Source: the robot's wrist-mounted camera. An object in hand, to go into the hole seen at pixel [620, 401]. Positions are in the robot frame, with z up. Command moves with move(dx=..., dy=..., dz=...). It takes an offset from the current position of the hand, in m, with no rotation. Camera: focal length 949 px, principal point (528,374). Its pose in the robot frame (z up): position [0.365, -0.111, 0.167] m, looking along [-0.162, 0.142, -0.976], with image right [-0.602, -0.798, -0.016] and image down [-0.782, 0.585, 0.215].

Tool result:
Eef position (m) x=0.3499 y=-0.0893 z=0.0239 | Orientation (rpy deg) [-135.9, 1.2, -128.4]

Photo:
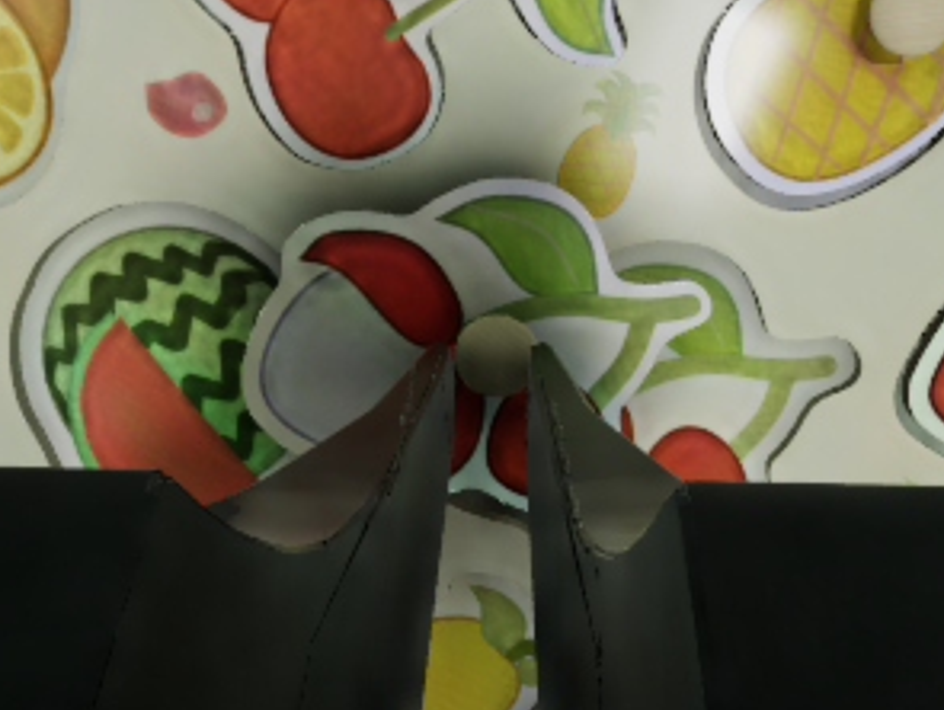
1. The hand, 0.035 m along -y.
move(dx=0.0000, dy=-0.0350, dz=0.0000)
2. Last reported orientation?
[-135.9, 1.2, -128.4]
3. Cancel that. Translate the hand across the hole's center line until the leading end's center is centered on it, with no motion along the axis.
move(dx=-0.0245, dy=-0.0134, dz=0.0000)
